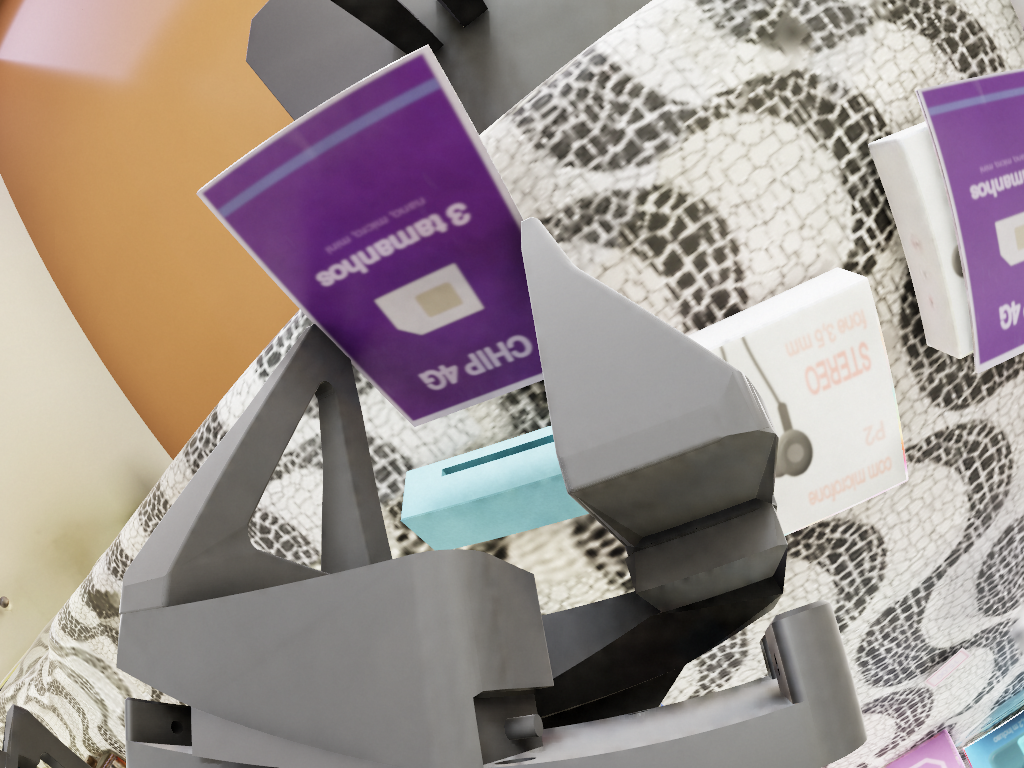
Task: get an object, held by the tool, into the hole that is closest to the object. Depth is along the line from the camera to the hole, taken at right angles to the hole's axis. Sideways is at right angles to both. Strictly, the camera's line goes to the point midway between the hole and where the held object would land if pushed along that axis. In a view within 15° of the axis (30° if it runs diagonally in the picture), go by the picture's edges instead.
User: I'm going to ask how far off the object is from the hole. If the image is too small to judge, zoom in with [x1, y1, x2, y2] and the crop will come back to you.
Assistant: [170, 0, 770, 600]
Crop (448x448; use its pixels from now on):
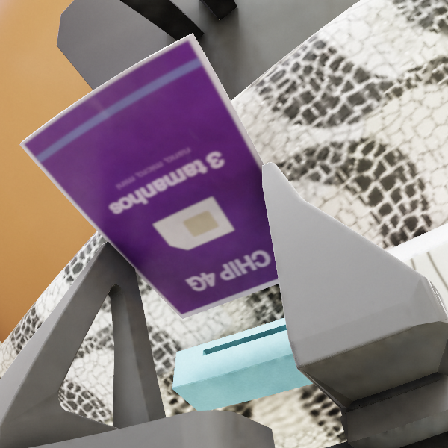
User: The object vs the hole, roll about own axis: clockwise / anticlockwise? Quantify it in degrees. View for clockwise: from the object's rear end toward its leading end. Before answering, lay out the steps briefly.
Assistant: Across its leading end, its midline runs from [182, 317] to [315, 267]
Matched to the hole, that would run from [182, 316] to [316, 269]
So it's rolled about 1° anticlockwise
=> 1° anticlockwise
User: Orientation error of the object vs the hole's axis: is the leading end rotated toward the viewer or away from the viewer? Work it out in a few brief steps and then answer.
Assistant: If it were straight, the object would be seen about 51° from end-on
It's seen about 45° from end-on
Its rear end leans 51 - 45 = 6° toward the viewer, so its leading end points away from the viewer
=> Away
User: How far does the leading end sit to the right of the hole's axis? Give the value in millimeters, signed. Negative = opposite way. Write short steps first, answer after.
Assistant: Leading end at [246, 293], hole at [261, 334]
Gap along the axis ≈ 25.8 mm
Pushed straight in, it lands at [272, 333]
Its miss has a component of 9.6 px to the right
Scale that way ≈ 2.34 px/mm
Offset = 9.6 / 2.34 = 4.1 mm
=> 4.1
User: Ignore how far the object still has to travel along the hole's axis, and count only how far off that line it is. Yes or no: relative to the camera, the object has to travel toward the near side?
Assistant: No
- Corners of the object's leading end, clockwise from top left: [182, 315], [315, 266], [316, 269], [182, 318]
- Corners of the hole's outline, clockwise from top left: [203, 350], [325, 311], [326, 316], [202, 355]
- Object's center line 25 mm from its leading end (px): [214, 251]
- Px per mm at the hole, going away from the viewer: 1.7
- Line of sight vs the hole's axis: 45°
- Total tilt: 6°
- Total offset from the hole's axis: 4.8 mm
